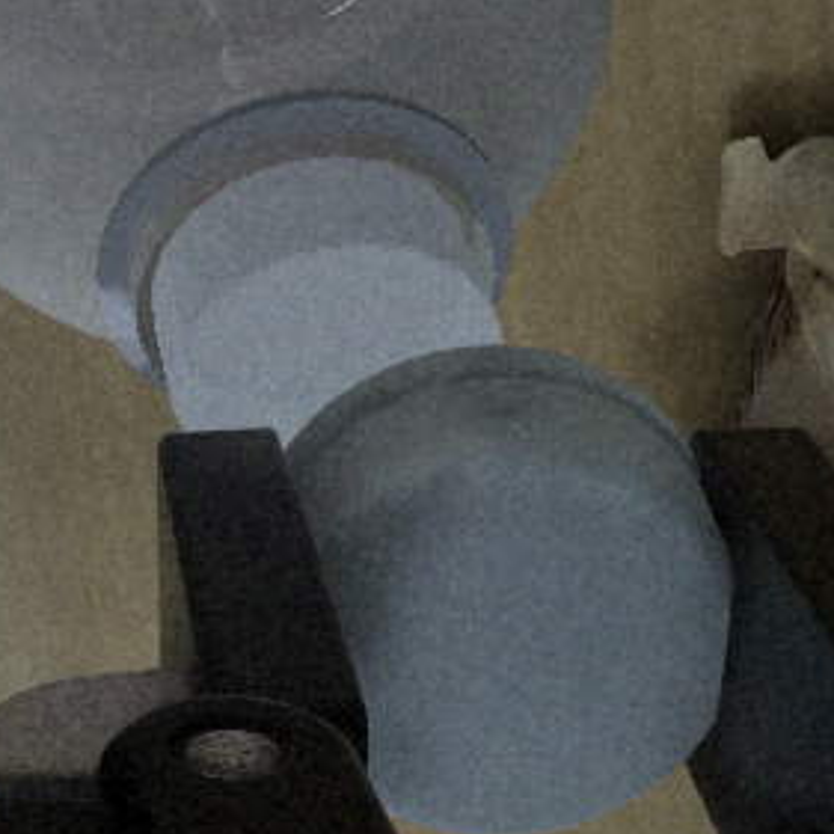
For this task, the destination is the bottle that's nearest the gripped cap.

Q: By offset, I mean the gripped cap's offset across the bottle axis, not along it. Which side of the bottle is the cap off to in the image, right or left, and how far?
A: Right, 5 mm

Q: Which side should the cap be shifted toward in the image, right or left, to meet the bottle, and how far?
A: Left, 5 mm

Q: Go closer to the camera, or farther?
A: Closer.

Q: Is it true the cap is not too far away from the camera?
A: No

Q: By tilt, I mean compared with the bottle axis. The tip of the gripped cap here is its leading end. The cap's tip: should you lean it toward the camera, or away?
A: toward
